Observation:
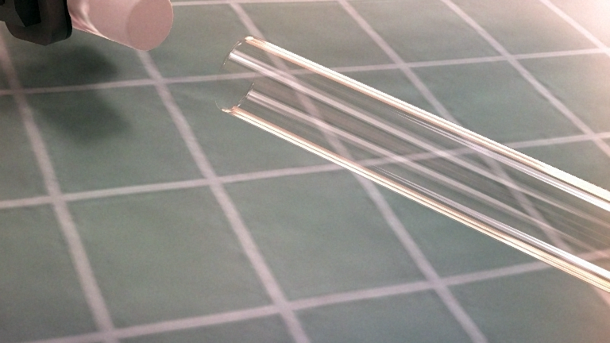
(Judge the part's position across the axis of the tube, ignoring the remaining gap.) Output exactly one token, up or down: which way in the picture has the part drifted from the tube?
up

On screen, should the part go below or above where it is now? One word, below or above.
below

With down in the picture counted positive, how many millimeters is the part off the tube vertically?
-3 mm

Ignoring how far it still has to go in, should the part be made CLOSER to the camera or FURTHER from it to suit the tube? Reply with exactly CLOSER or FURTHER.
CLOSER

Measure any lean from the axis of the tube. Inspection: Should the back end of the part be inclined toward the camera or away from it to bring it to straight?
The back end should be inclined 14.2° toward the camera.

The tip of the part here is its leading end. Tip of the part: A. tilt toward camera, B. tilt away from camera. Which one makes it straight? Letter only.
B

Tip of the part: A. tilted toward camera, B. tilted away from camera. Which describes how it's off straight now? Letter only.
A
